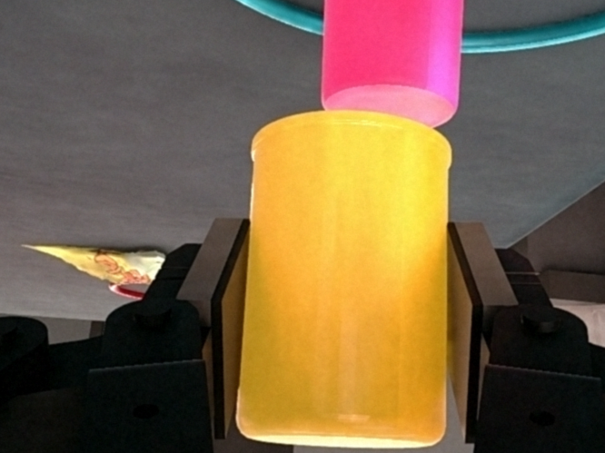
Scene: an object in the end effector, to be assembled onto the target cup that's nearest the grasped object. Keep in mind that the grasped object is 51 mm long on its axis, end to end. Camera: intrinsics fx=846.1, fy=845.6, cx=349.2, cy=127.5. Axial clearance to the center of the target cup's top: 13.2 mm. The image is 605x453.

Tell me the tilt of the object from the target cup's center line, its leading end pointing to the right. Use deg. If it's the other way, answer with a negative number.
-1
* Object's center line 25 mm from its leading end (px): (346,282)
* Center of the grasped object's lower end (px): (351,150)

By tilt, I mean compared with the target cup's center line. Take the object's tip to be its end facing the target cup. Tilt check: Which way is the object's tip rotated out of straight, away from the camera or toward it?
The tip is rotated 4° away from the camera.
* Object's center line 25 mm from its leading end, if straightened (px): (343,284)
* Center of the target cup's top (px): (389,113)

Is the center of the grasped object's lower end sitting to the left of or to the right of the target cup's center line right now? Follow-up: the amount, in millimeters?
7.0 mm left

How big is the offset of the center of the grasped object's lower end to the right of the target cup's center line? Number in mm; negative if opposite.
-7.0

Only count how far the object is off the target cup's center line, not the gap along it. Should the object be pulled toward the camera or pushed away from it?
pushed

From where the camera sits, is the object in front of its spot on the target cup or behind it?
in front
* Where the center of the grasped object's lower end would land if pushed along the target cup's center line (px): (355,86)
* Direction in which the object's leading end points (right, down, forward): [0.04, -0.92, 0.40]
